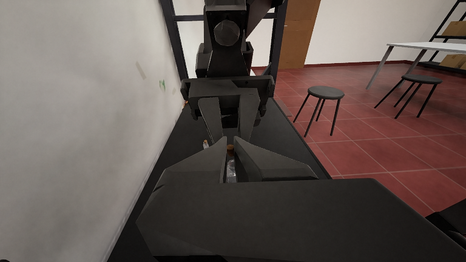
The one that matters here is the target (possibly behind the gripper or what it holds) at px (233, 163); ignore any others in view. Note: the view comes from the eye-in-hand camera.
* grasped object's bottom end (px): (231, 155)
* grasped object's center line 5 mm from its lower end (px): (230, 151)
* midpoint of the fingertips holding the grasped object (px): (230, 142)
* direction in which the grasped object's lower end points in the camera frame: [0.15, 0.83, 0.53]
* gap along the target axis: 4 mm
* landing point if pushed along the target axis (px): (231, 158)

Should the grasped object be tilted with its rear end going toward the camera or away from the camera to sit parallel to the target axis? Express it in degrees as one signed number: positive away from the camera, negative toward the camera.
-4

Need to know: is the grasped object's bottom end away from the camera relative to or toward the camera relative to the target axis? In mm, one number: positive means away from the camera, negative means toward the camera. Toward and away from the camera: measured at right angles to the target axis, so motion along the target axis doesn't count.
+6

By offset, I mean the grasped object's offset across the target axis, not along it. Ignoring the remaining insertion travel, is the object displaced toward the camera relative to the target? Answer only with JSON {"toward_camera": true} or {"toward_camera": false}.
{"toward_camera": false}
